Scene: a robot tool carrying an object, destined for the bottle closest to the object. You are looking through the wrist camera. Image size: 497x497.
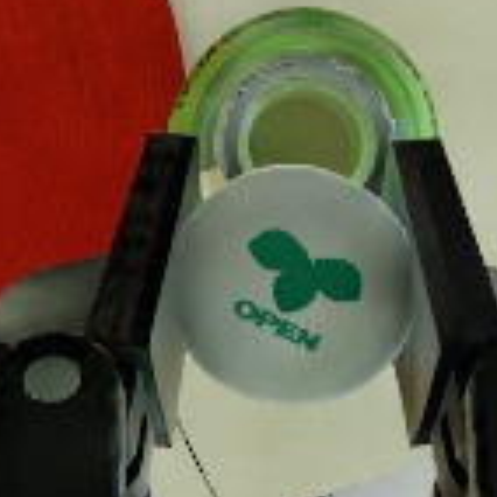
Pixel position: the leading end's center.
[290, 268]

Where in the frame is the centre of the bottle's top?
[307, 144]

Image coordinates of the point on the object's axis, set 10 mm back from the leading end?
[292, 281]

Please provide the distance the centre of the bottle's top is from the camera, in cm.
10.1 cm

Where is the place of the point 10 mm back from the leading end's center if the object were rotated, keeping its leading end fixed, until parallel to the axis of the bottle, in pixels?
[290, 281]

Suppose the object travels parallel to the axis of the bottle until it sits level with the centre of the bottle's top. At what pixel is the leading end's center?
[291, 260]

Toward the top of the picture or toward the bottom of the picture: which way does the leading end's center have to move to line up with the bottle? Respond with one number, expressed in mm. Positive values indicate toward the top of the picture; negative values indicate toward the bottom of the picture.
18

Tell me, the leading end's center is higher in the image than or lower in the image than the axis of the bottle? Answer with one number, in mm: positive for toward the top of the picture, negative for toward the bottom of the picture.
-18

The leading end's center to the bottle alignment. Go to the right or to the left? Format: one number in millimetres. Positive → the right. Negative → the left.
2

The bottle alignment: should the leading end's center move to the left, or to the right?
Right

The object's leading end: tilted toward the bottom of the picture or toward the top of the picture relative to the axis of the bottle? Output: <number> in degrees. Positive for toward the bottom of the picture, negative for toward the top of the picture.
0.1
